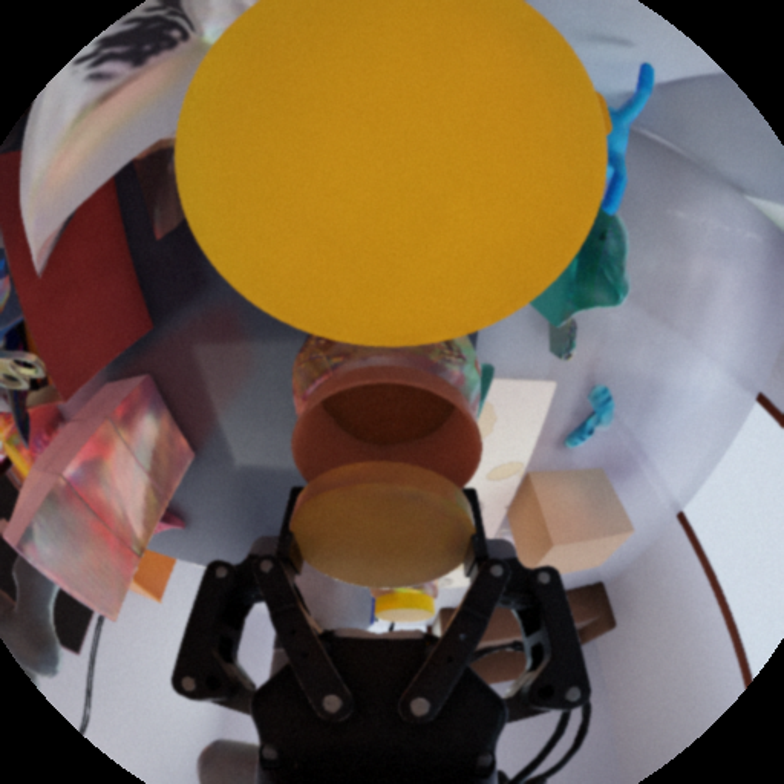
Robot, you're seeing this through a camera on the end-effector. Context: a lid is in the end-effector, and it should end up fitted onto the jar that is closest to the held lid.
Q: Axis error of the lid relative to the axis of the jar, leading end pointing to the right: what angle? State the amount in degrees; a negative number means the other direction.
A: 0
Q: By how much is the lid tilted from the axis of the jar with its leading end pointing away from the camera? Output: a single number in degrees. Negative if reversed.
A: +6
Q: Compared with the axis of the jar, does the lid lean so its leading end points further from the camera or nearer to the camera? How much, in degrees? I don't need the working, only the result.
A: 6° further
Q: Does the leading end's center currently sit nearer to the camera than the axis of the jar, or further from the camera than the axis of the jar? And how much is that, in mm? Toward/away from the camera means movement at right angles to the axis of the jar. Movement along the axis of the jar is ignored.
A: 34.3 mm further
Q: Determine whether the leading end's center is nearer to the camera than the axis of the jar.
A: no
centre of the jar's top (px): (386, 461)
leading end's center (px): (382, 527)
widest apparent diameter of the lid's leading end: 177 px
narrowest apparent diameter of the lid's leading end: 110 px
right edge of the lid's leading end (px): (470, 528)
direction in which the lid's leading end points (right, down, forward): [0.01, -0.47, 0.88]
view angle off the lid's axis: 52°
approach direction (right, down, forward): [0.01, -0.56, 0.83]
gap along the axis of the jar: 9.2 mm
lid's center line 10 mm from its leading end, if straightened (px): (382, 547)
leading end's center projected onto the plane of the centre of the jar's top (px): (383, 511)
